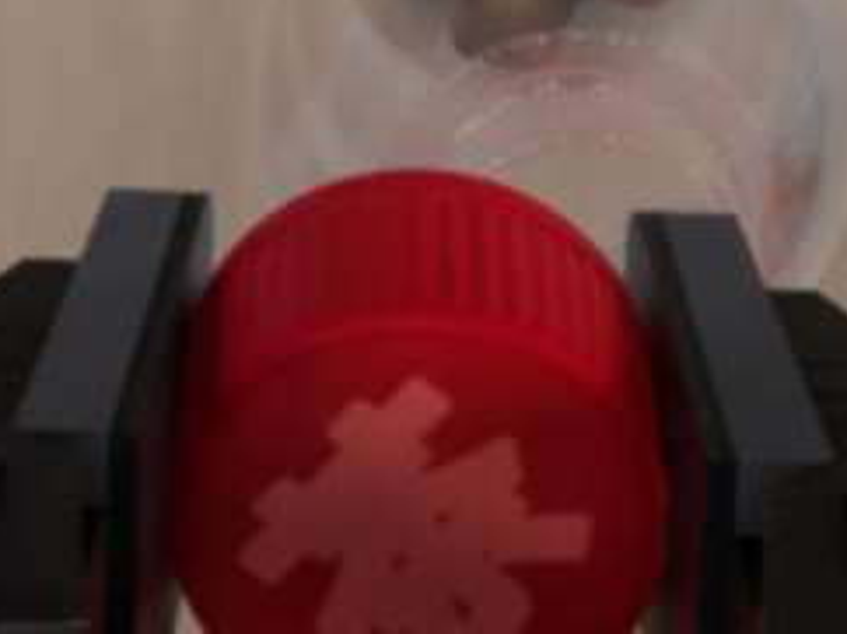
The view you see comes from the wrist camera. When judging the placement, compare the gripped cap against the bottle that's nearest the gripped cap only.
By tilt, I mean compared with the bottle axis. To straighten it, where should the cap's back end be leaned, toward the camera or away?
It should be leaned toward the camera.
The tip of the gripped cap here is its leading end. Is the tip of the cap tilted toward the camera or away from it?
toward
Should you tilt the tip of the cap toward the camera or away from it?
away
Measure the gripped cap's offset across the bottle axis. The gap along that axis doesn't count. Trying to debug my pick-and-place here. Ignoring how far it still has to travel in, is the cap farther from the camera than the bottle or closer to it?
Closer
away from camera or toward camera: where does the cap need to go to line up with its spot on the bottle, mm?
away from camera, 1 mm
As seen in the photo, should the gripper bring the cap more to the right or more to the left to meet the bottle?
It should bring it more to the right.
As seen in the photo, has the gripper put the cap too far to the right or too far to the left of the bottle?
It has put it too far to the left.
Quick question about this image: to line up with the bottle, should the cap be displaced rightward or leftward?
It should be displaced rightward.
